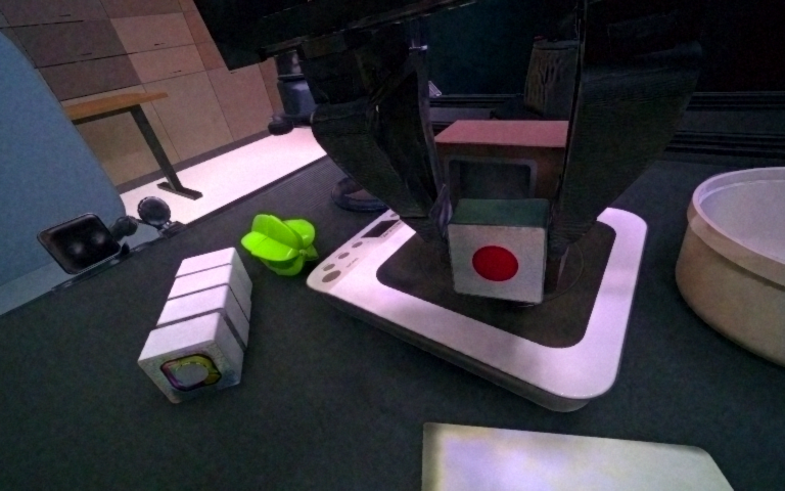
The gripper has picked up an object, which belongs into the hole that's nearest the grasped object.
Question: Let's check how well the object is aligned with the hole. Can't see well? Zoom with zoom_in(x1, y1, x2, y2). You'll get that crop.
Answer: zoom_in(380, 100, 640, 360)
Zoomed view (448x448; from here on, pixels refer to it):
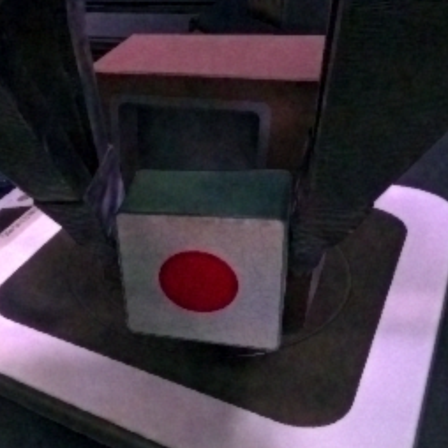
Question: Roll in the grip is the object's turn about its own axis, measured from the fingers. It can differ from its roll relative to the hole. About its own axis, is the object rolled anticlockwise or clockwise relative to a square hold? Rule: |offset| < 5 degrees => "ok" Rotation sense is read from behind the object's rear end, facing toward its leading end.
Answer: ok
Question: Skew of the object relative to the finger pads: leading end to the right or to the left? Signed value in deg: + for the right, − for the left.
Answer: 0
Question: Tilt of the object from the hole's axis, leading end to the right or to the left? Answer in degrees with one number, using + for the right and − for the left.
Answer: -8
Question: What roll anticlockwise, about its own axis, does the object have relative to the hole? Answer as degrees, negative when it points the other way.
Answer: 3
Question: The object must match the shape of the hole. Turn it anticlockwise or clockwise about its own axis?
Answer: Clockwise
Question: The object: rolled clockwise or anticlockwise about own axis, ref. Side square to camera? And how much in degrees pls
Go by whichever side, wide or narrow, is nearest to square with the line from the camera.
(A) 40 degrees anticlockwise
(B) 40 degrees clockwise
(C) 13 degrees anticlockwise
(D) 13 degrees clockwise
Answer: C
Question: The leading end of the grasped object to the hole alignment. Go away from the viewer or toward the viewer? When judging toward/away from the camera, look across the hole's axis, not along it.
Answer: Toward
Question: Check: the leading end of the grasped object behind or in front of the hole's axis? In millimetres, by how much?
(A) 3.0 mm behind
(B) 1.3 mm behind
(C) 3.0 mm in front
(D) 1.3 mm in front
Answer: A
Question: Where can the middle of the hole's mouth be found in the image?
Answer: (183, 172)
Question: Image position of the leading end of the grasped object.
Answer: (211, 233)
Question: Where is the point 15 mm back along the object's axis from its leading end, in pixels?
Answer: (202, 266)
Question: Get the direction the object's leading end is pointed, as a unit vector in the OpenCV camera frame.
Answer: [0.39, -0.56, 0.73]
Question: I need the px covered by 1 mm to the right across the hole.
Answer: 3.6
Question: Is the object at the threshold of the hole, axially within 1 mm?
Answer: No
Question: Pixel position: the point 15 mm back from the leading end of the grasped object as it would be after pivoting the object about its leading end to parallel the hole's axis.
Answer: (192, 264)
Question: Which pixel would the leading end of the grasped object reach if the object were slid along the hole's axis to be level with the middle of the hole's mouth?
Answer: (225, 208)
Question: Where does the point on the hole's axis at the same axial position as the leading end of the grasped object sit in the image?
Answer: (167, 195)
